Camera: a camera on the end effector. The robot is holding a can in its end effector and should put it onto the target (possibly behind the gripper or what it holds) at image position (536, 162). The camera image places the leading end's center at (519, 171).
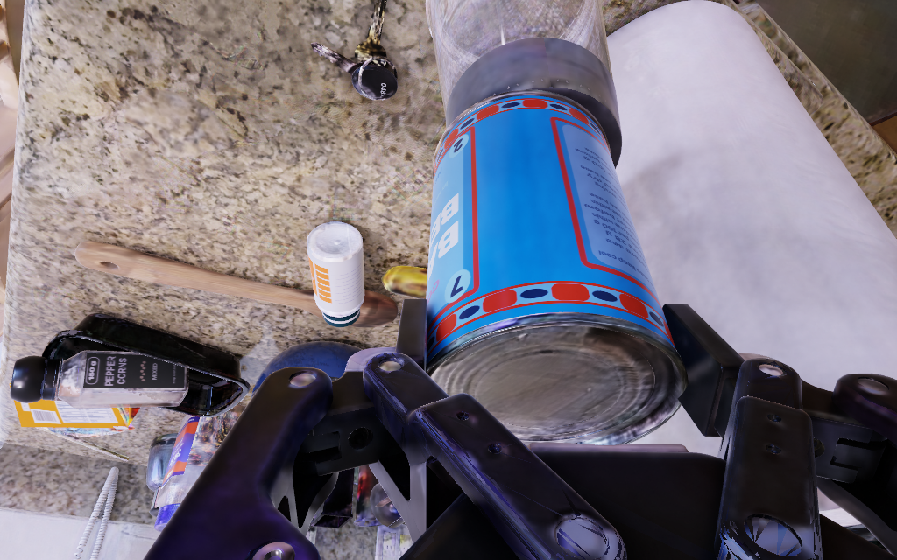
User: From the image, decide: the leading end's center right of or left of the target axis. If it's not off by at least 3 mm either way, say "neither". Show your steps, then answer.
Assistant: Leading end at (519, 171), target at (536, 162)
Gap along the axis ≈ 5.0 mm
Pushed straight on, it lands at (518, 164)
Its miss has a component of 17.9 px left
Scale that way ≈ 2.35 px/mm
Offset = 17.9 / 2.35 = 7.6 mm
Answer: left

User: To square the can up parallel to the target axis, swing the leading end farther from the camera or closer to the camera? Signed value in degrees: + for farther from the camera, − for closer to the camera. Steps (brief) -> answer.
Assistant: Leading end at (519, 171)
50 mm back along its center line: (530, 253)
If it were straight, that would be at (531, 262)
The difference has a component of 9.2 px closer to the camera
At about 1.7 px/mm, that's 9.2 / 1.7 = 5.4 mm
Its back end leans asin(5.4 / 50) = 6° that way, so its leading end points farther from the camera
Answer: -6
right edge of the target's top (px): (623, 146)
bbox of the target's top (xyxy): [453, 88, 622, 219]
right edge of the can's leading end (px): (609, 155)
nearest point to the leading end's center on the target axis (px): (537, 170)
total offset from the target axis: 7.7 mm
